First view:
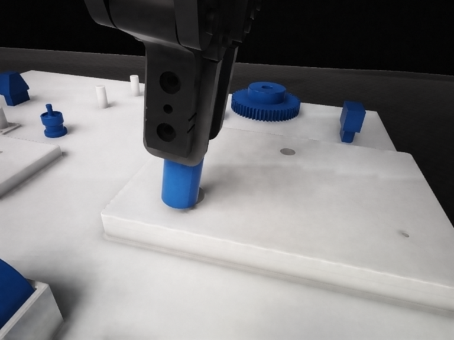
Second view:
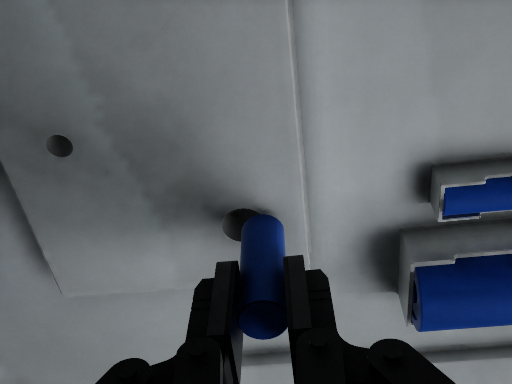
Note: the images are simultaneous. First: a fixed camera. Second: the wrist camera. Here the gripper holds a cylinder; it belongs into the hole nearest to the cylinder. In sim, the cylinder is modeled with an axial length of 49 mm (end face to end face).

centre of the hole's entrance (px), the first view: (186, 194)
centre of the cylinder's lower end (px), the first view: (179, 197)
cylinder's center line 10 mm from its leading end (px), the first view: (181, 179)
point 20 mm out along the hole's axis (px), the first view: (185, 157)
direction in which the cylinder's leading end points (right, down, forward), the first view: [-0.18, 0.81, 0.56]
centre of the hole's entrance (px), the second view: (243, 225)
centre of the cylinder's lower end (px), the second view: (262, 231)
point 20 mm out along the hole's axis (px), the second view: (243, 262)
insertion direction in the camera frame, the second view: [0.00, -0.62, 0.79]
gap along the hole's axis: 3.4 mm
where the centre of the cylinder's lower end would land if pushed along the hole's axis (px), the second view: (262, 225)
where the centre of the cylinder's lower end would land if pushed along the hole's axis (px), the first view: (179, 203)
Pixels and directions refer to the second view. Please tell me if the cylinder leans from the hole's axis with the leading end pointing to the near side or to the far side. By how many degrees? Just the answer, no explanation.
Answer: 8° to the far side
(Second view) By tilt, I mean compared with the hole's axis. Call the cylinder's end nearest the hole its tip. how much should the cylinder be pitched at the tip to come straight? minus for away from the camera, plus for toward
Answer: +8°
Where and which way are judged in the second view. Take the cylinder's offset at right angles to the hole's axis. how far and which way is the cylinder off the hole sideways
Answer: 7.3 mm right
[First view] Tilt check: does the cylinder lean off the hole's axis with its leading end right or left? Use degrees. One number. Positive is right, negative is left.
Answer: -7
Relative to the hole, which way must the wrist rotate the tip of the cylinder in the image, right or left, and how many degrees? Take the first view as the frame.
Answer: Right, 7 degrees
